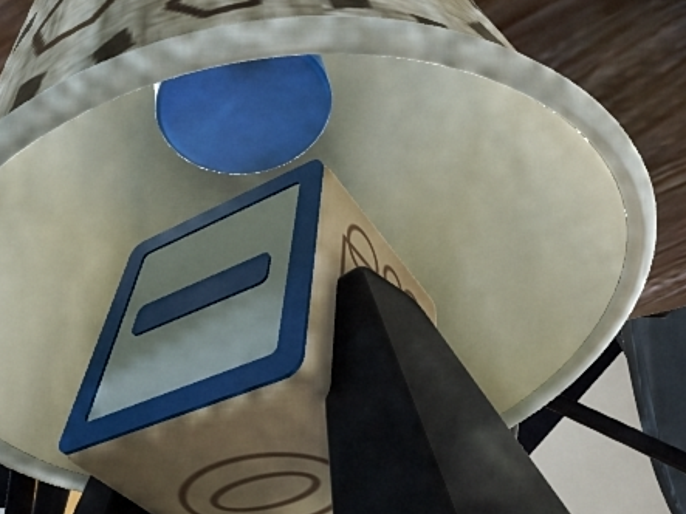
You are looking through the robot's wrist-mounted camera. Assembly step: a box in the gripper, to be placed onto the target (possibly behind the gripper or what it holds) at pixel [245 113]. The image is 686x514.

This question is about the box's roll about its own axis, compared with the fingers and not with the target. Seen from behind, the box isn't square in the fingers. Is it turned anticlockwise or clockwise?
clockwise
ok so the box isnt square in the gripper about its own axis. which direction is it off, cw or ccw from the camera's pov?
cw
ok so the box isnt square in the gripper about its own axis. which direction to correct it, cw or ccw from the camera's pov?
ccw
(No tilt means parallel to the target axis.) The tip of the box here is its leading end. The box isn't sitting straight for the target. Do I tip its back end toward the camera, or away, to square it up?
Away
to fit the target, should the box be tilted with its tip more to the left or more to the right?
left
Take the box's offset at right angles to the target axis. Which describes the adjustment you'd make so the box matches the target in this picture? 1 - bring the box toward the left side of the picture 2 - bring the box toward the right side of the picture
1
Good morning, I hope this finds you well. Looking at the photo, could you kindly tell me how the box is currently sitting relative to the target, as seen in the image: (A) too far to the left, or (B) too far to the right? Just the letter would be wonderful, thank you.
B
